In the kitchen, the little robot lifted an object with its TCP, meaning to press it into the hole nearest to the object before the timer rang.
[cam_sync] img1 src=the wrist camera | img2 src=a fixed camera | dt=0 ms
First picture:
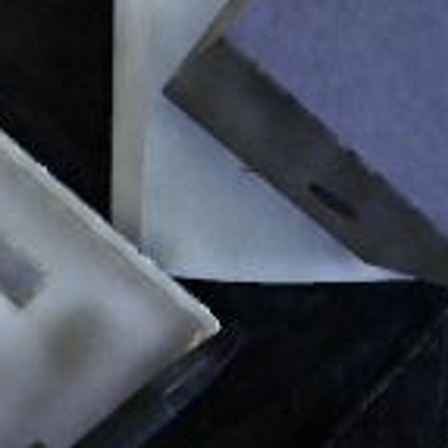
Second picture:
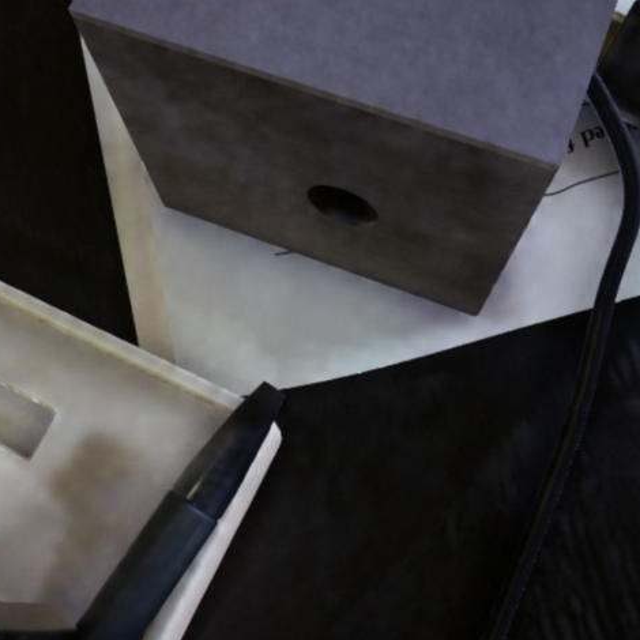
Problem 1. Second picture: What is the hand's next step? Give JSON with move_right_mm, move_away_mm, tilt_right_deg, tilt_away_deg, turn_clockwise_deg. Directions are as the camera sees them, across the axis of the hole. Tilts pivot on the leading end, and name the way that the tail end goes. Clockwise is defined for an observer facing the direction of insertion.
{"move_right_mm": -1.1, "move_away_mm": -1.3, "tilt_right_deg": 12, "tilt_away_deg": -6, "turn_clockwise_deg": 0}
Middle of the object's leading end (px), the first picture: (242, 328)
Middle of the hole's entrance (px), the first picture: (334, 203)
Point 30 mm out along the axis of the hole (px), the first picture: (246, 320)
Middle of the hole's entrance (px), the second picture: (342, 206)
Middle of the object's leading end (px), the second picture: (274, 387)
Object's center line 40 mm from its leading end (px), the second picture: (123, 608)
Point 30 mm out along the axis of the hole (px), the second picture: (273, 372)
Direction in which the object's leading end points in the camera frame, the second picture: [0.56, -0.82, 0.13]
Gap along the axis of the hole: 32 mm
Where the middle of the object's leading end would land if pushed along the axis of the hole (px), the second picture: (347, 212)
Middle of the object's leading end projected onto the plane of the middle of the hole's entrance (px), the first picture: (334, 205)
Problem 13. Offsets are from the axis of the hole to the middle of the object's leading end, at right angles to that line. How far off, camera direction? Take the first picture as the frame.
2 mm too far from the camera.
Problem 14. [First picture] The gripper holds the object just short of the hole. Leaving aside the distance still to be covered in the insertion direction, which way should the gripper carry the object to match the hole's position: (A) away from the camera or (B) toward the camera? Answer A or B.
B
